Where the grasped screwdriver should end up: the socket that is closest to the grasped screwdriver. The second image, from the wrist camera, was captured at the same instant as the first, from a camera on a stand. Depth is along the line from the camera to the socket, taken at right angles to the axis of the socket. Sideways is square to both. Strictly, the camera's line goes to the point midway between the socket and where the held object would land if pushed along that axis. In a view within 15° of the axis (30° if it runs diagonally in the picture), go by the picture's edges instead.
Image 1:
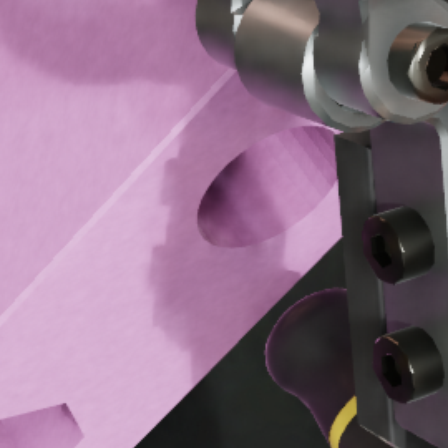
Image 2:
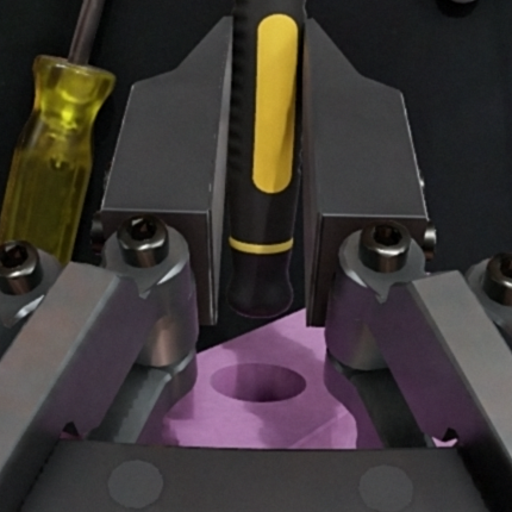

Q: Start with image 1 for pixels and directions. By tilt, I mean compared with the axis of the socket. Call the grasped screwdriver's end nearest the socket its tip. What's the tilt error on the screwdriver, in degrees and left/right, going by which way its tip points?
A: 3° left

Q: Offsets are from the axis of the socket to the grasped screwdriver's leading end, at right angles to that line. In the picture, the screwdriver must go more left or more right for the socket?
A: More right

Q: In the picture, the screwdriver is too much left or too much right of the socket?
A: Too much left

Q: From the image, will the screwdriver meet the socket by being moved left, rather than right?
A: No

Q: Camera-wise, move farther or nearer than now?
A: Nearer

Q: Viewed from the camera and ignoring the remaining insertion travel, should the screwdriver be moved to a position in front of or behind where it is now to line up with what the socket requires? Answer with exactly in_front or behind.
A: in_front

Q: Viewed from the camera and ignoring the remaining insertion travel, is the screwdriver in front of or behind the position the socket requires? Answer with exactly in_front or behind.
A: behind

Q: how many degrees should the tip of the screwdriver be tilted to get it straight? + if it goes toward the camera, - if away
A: +3°

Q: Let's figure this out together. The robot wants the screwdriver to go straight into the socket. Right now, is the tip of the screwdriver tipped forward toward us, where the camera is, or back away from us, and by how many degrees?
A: Back away from us, 3 degrees.
